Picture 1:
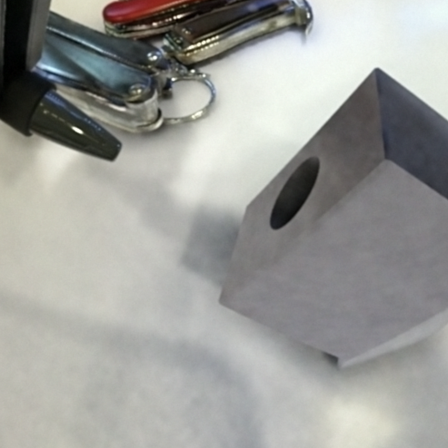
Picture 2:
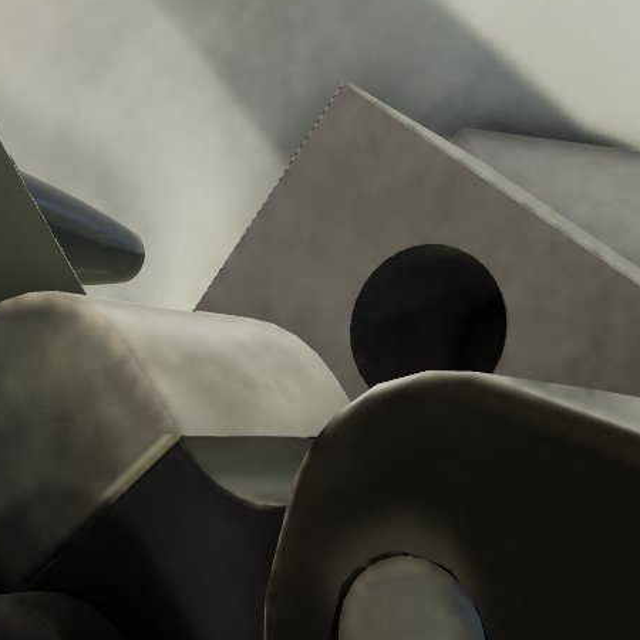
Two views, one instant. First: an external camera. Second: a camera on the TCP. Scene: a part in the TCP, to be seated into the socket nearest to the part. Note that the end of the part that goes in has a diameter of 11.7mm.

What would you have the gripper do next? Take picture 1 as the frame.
Swing the part's back end 4° toward the top of the picture, pivoting on its leading end. Shift the part 11.0 mm toward the top of the picture and 2.6 mm toward the viewer. Then push it straight in.
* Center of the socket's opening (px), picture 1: [293, 192]
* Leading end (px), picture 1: [118, 153]
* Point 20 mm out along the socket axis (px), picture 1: [205, 138]
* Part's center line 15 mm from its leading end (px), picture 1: [51, 115]
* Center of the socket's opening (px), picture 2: [425, 327]
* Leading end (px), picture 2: [128, 257]
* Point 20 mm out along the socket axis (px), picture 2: [321, 293]
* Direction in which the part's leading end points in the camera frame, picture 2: [0.62, 0.18, 0.76]
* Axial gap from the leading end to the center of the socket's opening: 32.1 mm
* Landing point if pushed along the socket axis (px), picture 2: [323, 316]
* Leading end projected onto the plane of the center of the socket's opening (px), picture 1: [261, 238]
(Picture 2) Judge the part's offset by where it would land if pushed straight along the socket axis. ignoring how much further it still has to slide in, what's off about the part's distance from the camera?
it's too far
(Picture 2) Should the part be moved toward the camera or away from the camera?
toward the camera
